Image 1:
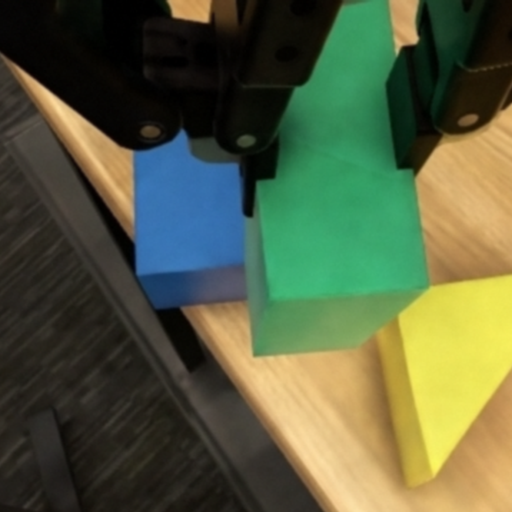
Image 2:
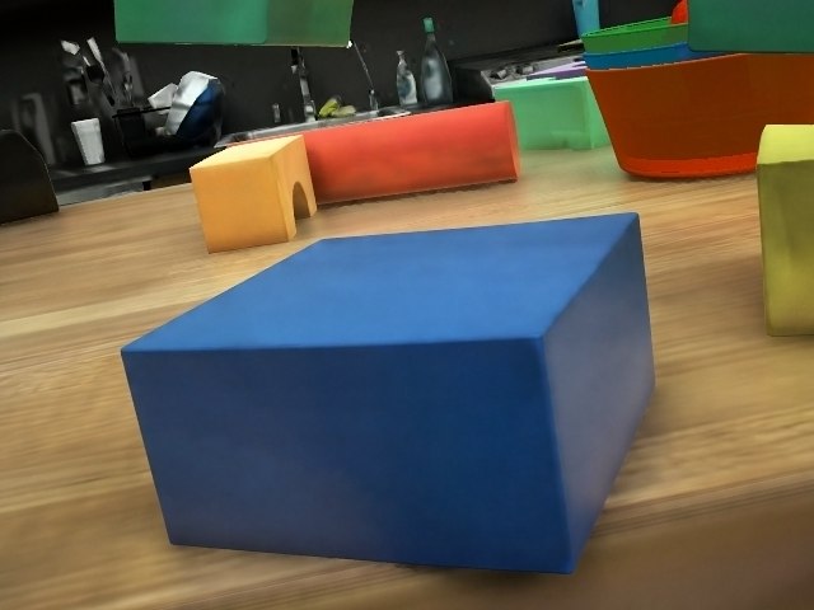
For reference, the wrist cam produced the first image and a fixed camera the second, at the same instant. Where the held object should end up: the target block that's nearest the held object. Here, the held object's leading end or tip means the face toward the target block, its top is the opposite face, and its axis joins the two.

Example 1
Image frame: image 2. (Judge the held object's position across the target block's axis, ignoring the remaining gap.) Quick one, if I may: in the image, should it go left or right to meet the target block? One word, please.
left
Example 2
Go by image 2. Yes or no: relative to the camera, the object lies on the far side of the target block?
Yes
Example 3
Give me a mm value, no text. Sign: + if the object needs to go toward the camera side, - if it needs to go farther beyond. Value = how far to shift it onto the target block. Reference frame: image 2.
22
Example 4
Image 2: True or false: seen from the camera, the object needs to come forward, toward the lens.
True
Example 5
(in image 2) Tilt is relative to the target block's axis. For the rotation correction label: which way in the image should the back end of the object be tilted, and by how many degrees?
Left, 10°
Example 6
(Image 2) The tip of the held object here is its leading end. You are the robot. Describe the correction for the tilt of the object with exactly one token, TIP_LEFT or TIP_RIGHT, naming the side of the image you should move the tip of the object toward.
TIP_RIGHT
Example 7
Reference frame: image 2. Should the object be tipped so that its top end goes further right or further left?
left
